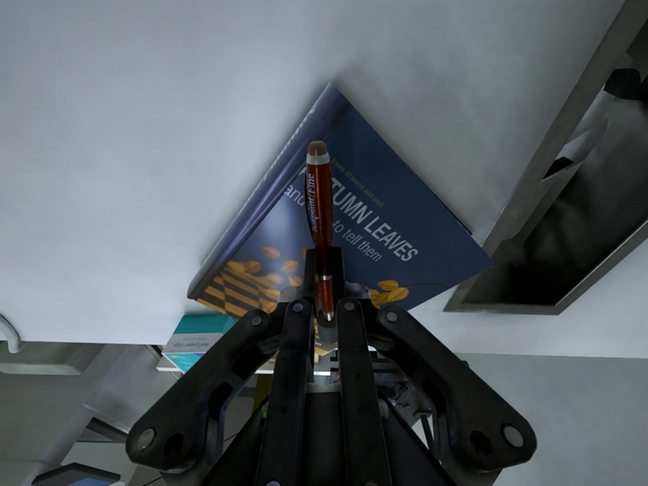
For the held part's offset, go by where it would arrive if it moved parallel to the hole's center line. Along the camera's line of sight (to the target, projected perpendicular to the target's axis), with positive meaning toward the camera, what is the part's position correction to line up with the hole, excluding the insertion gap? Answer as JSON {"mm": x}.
{"mm": -4.1}
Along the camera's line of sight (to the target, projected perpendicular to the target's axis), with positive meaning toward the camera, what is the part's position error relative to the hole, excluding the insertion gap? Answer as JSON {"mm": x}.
{"mm": 4.1}
